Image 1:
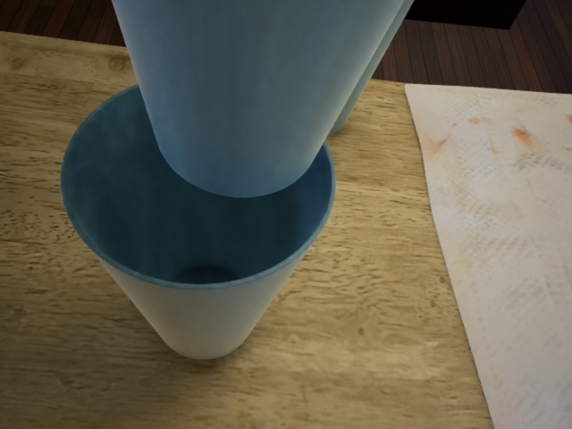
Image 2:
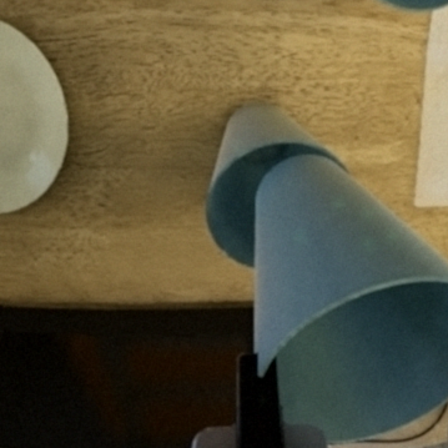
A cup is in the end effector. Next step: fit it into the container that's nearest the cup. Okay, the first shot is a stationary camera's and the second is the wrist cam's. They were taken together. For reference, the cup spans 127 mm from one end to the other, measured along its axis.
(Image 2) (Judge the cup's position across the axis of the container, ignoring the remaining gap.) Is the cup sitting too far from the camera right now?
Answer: No

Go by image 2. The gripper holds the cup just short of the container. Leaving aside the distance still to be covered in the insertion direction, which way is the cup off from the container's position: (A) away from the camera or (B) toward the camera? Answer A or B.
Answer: B

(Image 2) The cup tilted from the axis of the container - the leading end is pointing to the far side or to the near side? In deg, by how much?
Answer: 0°
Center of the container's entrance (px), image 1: [204, 164]
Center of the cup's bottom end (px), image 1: [238, 136]
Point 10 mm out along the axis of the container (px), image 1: [203, 144]
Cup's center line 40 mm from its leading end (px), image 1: [249, 35]
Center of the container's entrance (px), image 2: [282, 211]
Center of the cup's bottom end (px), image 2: [302, 196]
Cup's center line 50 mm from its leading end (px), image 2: [326, 248]
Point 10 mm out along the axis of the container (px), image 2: [285, 220]
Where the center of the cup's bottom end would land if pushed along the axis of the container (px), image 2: [301, 193]
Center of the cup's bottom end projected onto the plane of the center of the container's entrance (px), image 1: [237, 142]
